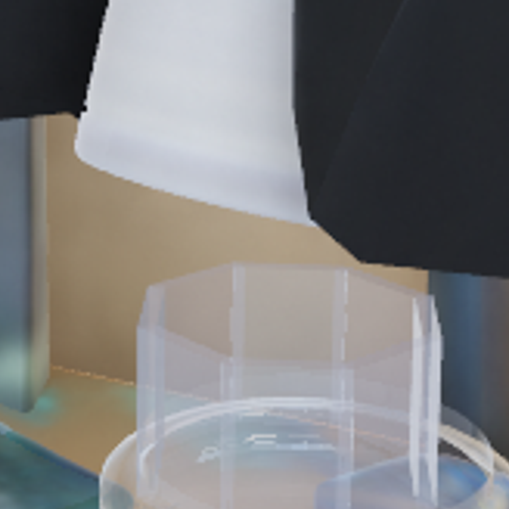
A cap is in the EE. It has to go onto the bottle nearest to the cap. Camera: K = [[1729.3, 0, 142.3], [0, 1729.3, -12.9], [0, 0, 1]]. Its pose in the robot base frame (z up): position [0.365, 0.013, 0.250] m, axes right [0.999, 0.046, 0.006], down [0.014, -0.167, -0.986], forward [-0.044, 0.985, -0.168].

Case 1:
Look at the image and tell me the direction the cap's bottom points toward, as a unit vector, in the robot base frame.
[-0.19, -0.17, -0.97]

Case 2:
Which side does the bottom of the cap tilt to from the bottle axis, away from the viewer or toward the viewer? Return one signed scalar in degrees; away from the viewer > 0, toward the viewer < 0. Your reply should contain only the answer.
-10

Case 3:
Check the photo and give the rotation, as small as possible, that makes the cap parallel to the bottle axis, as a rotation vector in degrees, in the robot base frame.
[10, -11, 0]

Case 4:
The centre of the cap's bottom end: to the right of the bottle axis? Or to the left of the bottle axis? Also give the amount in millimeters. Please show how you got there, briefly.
Bottom at (265, 192), bottle at (288, 311)
Gap along the axis ≈ 9.9 mm
Pushed straight on, it lands at (263, 317)
Its miss has a component of 24.8 px to the left
Scale that way ≈ 12.98 px/mm
Offset = 24.8 / 12.98 = 1.9 mm
Final answer: left, 1.9 mm

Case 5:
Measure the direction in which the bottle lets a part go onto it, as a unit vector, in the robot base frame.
[0.00, 0.00, -1.00]

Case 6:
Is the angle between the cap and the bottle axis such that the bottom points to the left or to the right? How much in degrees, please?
left, 11 degrees

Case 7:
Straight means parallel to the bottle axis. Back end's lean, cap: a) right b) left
a

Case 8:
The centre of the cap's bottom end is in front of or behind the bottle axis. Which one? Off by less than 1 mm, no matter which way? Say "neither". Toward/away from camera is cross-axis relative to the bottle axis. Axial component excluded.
in front

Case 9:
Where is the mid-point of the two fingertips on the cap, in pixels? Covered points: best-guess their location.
(257, 205)

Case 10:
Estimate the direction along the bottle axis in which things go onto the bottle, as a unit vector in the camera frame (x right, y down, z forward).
[-0.01, 0.99, 0.17]

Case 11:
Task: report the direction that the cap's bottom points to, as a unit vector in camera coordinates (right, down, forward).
[-0.21, 0.98, 0.01]

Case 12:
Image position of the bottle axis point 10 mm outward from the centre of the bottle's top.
(291, 186)

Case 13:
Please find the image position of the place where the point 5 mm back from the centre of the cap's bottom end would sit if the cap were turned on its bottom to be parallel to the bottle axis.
(267, 128)
